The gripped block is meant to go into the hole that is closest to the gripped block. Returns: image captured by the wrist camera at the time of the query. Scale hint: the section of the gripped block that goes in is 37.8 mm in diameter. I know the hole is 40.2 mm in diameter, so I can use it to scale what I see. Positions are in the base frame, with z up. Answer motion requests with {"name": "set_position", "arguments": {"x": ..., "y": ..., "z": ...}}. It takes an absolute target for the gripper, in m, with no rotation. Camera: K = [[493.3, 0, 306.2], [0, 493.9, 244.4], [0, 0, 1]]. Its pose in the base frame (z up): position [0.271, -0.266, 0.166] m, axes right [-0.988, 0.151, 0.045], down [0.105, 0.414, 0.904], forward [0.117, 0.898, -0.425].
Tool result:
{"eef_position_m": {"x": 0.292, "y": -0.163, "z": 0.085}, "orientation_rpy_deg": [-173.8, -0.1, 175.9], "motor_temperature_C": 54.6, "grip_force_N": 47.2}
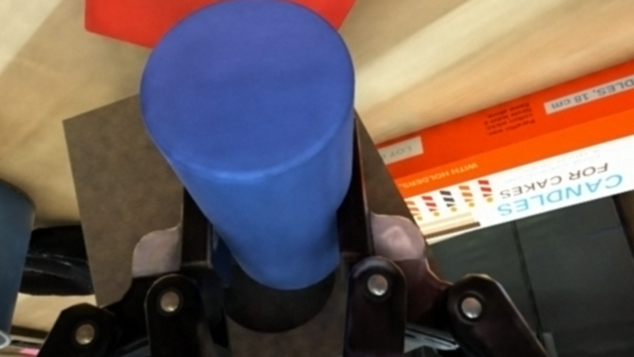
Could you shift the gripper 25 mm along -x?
{"name": "set_position", "arguments": {"x": 0.267, "y": -0.163, "z": 0.085}}

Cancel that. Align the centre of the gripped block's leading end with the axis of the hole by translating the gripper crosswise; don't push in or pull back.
{"name": "set_position", "arguments": {"x": 0.299, "y": -0.163, "z": 0.095}}

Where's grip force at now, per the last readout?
47.2 N
